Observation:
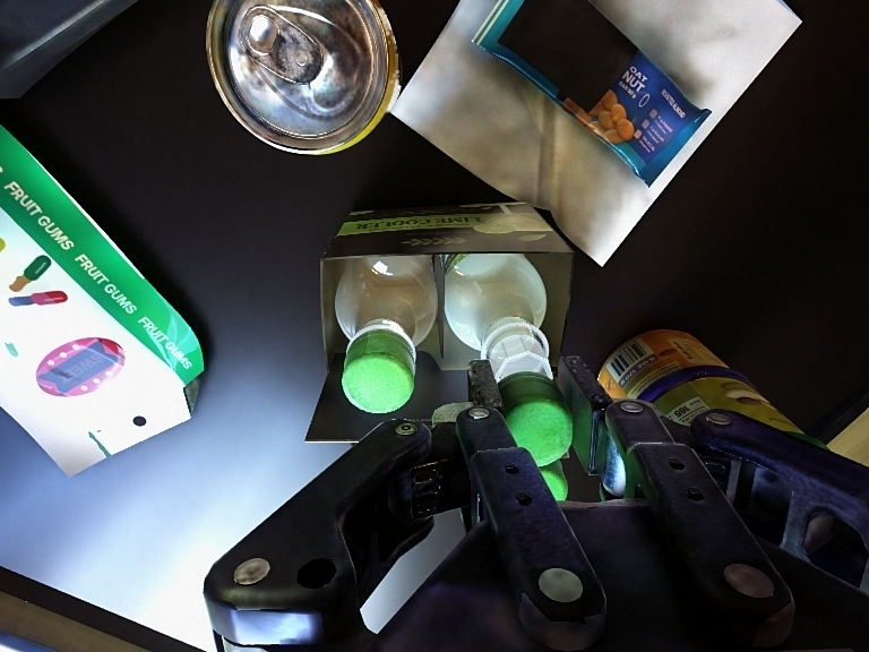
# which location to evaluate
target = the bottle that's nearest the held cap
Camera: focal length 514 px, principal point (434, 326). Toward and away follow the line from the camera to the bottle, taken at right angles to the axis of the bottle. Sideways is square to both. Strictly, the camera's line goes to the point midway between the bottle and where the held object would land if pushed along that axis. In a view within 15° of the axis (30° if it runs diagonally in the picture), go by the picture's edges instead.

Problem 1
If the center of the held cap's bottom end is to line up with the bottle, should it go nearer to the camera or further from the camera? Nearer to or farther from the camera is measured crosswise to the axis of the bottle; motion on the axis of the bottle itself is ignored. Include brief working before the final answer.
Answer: Leading end at (524, 406), bottle at (524, 377)
Gap along the axis ≈ 13.0 mm
Pushed straight on, it lands at (517, 386)
Its miss has a component of 6.2 px further from the camera
Scale that way ≈ 2.39 px/mm
Offset = 6.2 / 2.39 = 2.6 mm
=> nearer
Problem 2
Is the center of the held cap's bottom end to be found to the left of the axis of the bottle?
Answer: yes
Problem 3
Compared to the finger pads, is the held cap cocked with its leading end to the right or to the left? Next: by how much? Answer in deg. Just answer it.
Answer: 0°
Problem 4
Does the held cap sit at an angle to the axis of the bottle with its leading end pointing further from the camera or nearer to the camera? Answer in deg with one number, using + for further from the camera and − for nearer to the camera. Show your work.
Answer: Leading end at (524, 406)
10 mm back along its center line: (530, 421)
If it were straight, that would be at (530, 424)
The difference has a component of 3.1 px nearer to the camera
At about 2.58 px/mm, that's 3.1 / 2.58 = 1.2 mm
Its rear end leans asin(1.2 / 10) = 7° that way, so its leading end points further from the camera
=> 7
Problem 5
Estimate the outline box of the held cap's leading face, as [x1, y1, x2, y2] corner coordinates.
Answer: [485, 370, 563, 440]
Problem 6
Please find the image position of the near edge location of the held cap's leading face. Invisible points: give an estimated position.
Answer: (511, 373)
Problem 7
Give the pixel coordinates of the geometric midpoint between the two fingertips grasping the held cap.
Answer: (524, 384)
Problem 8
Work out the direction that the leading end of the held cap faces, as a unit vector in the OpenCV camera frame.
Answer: [-0.01, -0.31, 0.95]
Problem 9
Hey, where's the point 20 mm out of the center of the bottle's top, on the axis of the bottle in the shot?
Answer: (536, 409)
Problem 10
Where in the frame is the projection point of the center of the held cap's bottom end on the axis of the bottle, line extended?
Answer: (531, 397)
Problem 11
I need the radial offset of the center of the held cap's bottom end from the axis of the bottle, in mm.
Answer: 4.3 mm
